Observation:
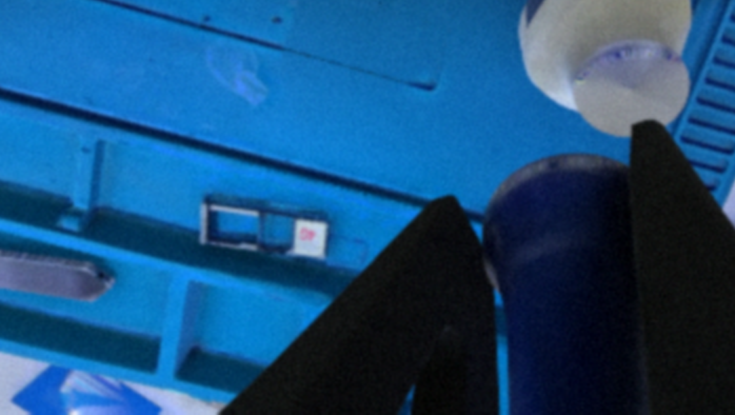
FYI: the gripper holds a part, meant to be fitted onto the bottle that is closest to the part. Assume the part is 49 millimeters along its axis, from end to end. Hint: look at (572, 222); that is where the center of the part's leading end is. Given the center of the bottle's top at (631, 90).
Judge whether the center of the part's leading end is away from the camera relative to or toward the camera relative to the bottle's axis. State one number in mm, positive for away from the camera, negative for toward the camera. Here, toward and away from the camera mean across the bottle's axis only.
6.6
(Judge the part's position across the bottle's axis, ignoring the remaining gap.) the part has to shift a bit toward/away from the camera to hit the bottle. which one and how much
toward, 6.6 mm
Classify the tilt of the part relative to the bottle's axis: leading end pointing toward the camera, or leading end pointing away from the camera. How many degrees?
0°
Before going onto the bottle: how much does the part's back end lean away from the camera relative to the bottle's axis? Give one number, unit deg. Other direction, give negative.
0
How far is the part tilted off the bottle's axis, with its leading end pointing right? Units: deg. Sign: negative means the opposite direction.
-1
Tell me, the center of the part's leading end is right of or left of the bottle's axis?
Left
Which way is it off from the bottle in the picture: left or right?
Left
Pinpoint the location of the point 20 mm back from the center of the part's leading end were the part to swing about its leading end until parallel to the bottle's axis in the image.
(577, 360)
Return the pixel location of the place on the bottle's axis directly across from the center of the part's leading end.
(648, 170)
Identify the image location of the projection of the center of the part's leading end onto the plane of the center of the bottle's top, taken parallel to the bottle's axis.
(570, 134)
